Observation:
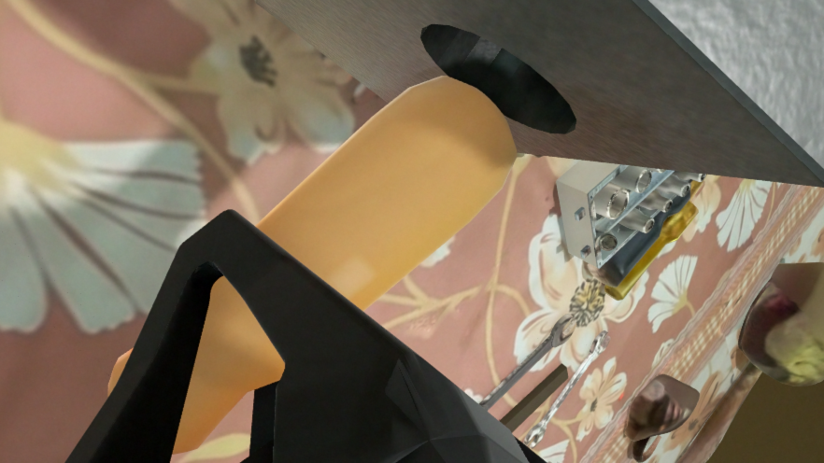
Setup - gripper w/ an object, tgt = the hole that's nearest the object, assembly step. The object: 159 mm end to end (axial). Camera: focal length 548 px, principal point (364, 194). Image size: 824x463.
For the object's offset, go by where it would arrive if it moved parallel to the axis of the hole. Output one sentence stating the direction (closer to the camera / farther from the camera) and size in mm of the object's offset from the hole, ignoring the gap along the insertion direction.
The object is 8.5 mm farther from the camera.

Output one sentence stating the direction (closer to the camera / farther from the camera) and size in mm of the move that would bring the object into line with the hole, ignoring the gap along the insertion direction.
Move it 8.5 mm closer to the camera.

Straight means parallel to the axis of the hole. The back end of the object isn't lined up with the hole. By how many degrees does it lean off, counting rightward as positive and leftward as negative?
-13°

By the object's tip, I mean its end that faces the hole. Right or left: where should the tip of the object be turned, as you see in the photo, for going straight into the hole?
left

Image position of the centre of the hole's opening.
(495, 82)

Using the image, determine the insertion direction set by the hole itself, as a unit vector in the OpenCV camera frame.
[0.57, -0.82, 0.02]

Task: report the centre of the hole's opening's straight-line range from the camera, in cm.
11.0 cm

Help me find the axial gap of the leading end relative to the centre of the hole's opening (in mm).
2.7

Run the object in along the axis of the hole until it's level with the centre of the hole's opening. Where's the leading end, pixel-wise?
(495, 97)

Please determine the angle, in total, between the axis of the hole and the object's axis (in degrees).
13

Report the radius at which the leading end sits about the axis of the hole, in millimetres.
8.7
